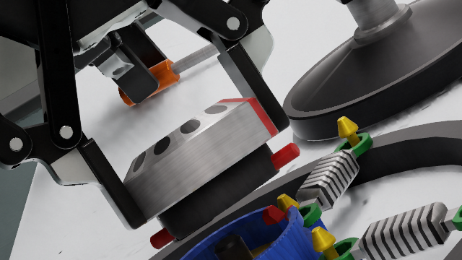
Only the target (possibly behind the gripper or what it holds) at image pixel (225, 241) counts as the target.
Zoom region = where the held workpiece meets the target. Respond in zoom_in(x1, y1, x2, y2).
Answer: zoom_in(110, 20, 350, 260)
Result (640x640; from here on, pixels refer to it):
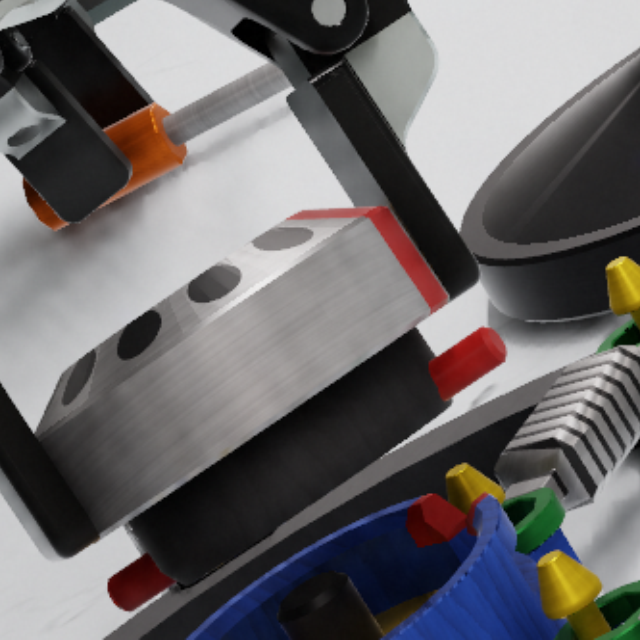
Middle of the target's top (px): (308, 590)
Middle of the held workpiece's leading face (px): (319, 494)
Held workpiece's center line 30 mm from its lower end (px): (202, 321)
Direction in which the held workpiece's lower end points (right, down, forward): [0.56, 0.83, -0.01]
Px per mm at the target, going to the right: 6.9
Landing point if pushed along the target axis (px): (359, 558)
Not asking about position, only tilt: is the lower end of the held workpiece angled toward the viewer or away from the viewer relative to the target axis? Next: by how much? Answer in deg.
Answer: Toward, 15°
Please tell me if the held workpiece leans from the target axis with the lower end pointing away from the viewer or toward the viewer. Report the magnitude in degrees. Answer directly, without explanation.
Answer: Toward, 15°
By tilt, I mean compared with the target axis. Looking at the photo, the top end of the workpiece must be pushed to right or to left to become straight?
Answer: right
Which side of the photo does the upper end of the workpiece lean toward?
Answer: The left.
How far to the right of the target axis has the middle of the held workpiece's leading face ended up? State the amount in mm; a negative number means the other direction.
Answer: 8.7
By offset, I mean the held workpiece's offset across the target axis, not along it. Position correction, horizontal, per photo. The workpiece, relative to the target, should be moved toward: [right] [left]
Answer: Left
